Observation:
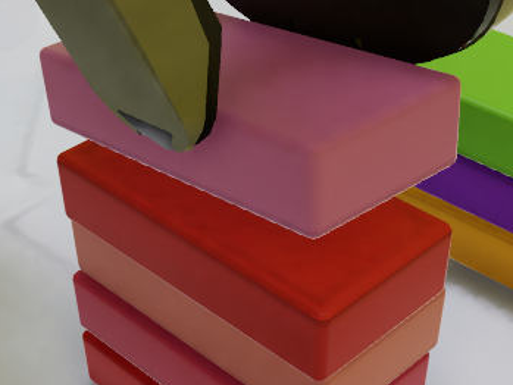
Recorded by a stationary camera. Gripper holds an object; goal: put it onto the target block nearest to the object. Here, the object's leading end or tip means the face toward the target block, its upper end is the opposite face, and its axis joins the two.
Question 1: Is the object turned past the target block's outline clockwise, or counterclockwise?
clockwise
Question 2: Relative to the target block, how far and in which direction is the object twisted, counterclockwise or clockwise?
It's twisted 2° clockwise.
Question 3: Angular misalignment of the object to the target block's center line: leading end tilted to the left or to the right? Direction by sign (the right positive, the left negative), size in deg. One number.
3
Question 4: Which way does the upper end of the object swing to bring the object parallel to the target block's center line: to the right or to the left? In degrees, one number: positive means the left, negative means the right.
-3
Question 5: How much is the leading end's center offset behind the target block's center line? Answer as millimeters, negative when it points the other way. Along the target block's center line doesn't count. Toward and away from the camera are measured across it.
0.3
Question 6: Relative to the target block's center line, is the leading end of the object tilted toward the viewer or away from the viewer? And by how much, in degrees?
8° toward
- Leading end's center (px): [237, 142]
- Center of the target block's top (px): [242, 186]
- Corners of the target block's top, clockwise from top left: [49, 154], [183, 87], [460, 224], [323, 322]
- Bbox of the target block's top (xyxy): [49, 87, 460, 322]
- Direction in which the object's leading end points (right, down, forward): [0.09, 0.81, 0.58]
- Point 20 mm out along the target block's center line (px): [239, 68]
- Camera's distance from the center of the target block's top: 15.6 cm
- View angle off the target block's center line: 56°
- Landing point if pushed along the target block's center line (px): [239, 185]
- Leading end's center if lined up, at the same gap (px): [241, 143]
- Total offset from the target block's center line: 0.6 mm
